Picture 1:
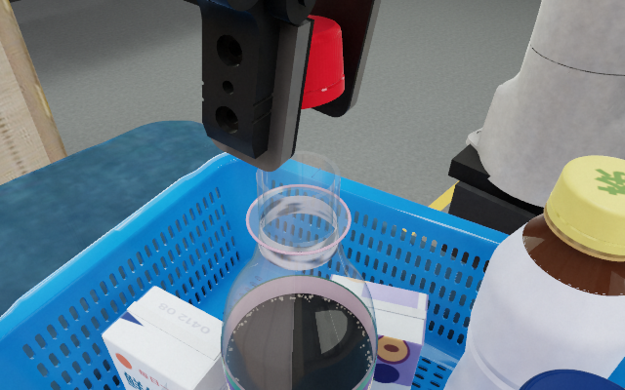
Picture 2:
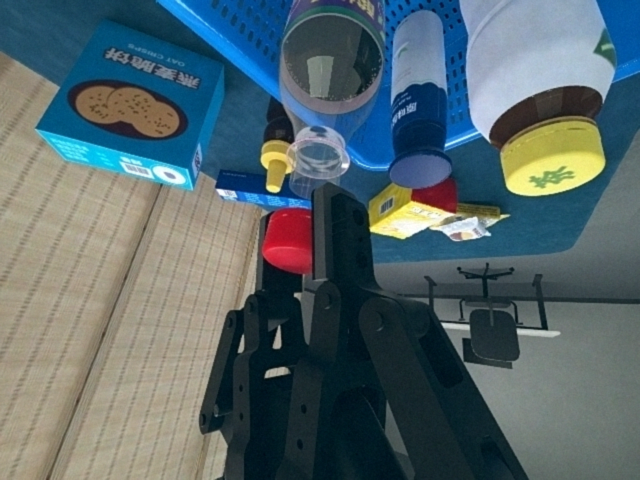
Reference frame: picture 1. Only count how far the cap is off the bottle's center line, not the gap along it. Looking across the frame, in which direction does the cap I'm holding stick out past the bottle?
To the left.
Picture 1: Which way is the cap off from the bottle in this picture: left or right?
left
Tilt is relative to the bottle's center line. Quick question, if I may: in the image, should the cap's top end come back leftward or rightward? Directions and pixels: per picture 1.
It should come back 4.0° rightward.
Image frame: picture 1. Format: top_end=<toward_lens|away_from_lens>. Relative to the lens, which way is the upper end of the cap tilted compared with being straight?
top_end=away_from_lens
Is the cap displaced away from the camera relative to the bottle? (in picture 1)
Yes
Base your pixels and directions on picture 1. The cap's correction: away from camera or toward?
Toward the camera.
